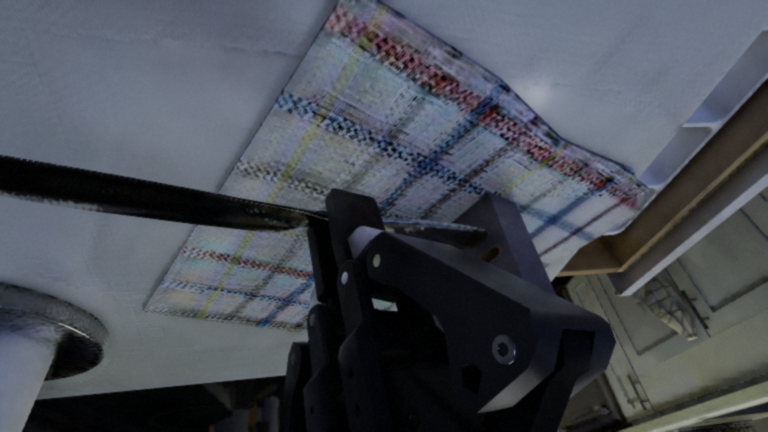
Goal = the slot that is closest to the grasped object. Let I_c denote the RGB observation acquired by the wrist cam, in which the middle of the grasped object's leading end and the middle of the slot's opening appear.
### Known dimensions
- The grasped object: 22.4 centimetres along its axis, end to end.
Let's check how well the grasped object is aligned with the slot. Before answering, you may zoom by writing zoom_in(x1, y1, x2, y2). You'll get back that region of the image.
zoom_in(380, 160, 530, 310)
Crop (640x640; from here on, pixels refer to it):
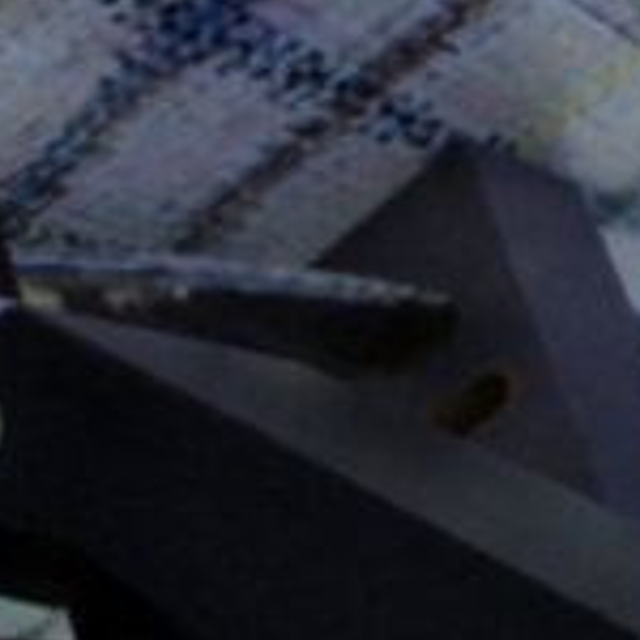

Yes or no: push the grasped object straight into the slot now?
No. Swing the grasped object's back end 7° toward the top of the picture and 8° away from the viewer, pivoting on its leading end. Move the grasped object 9.2 mm toward the bottom of the picture and 6.2 mm toward the viewer. Then push it straight in.

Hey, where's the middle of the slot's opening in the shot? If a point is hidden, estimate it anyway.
(450,421)

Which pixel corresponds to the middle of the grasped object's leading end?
(430,343)

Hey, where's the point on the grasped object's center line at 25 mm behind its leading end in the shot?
(309,324)

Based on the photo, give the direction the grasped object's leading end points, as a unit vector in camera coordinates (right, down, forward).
[0.78, 0.13, 0.62]

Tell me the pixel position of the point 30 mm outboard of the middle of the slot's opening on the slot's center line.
(284,369)

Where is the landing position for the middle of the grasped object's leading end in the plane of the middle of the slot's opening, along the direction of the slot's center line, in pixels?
(439,346)

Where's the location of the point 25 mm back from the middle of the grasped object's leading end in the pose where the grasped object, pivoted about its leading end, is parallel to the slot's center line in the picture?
(295,297)

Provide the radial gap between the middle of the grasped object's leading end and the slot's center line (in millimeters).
11.1
